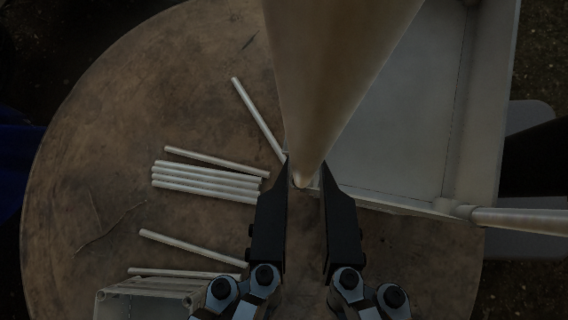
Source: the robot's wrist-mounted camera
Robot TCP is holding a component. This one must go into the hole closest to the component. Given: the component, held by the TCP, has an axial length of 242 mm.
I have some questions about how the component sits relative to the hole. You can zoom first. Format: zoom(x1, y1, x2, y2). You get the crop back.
zoom(220, 130, 320, 230)
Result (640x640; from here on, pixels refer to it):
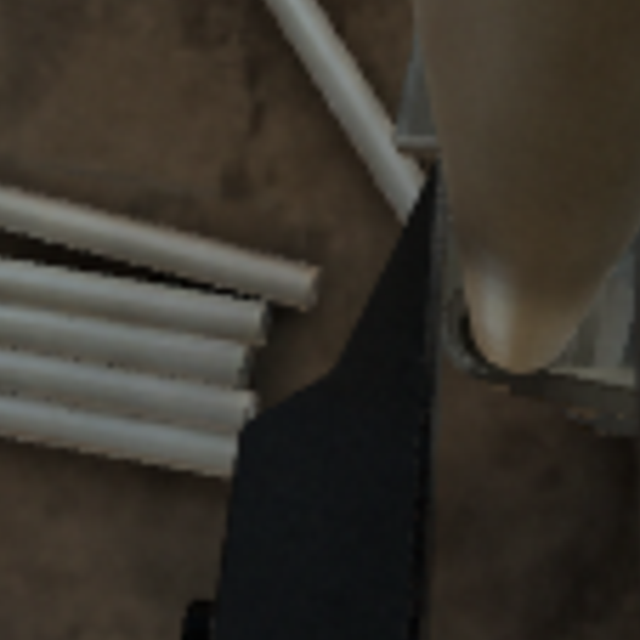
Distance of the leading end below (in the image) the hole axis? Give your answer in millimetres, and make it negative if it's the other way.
0
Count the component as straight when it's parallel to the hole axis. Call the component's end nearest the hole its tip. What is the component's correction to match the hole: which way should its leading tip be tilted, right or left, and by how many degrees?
Right, 6 degrees
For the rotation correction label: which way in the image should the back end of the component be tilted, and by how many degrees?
Left, 6°
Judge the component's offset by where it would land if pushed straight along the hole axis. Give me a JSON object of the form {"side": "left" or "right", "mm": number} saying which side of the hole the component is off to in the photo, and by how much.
{"side": "right", "mm": 3}
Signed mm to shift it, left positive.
3 mm
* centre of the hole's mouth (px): (499, 319)
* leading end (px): (521, 321)
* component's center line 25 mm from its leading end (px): (524, 306)
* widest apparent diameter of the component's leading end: 102 px
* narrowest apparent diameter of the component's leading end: 101 px
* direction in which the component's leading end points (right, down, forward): [0.05, 0.14, 0.99]
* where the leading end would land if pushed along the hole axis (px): (522, 322)
